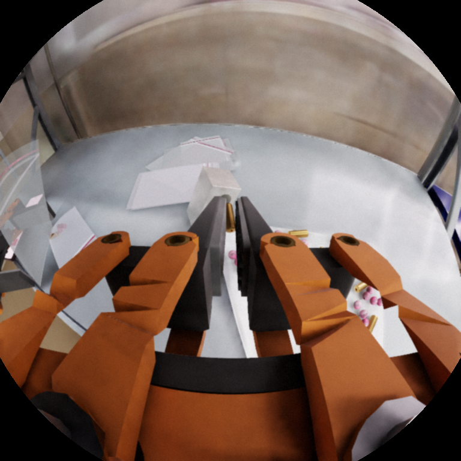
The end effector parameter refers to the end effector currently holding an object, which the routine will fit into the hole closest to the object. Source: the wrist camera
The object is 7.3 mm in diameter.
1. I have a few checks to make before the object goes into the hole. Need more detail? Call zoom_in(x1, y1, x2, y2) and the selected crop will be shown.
zoom_in(180, 130, 280, 230)
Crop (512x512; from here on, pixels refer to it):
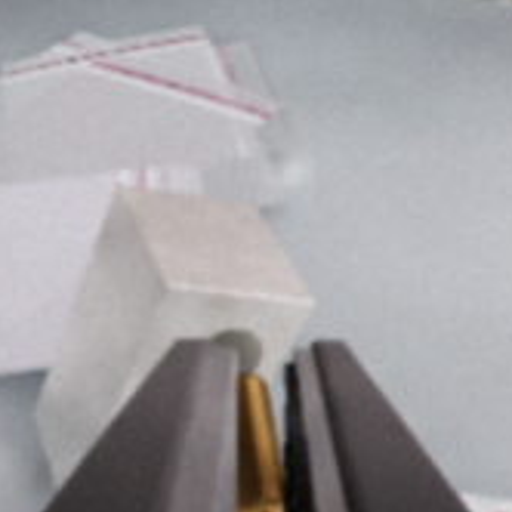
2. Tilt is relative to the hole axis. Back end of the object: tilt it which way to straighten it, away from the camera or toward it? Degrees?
Toward the camera, 6°
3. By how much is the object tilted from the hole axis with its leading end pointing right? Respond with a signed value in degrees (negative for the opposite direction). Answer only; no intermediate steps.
+14
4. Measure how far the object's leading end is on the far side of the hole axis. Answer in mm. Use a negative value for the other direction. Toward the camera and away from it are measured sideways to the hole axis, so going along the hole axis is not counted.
-13.2
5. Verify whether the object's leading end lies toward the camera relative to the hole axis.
yes
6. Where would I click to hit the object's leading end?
[239, 385]
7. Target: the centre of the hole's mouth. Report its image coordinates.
[223, 361]
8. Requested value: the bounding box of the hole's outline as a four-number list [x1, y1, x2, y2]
[183, 328, 262, 391]
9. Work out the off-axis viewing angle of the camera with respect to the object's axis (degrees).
57 degrees
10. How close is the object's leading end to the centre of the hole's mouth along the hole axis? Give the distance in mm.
17.0 mm
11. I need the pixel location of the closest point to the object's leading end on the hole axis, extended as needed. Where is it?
[262, 440]
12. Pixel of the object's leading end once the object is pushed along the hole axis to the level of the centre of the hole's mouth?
[199, 305]
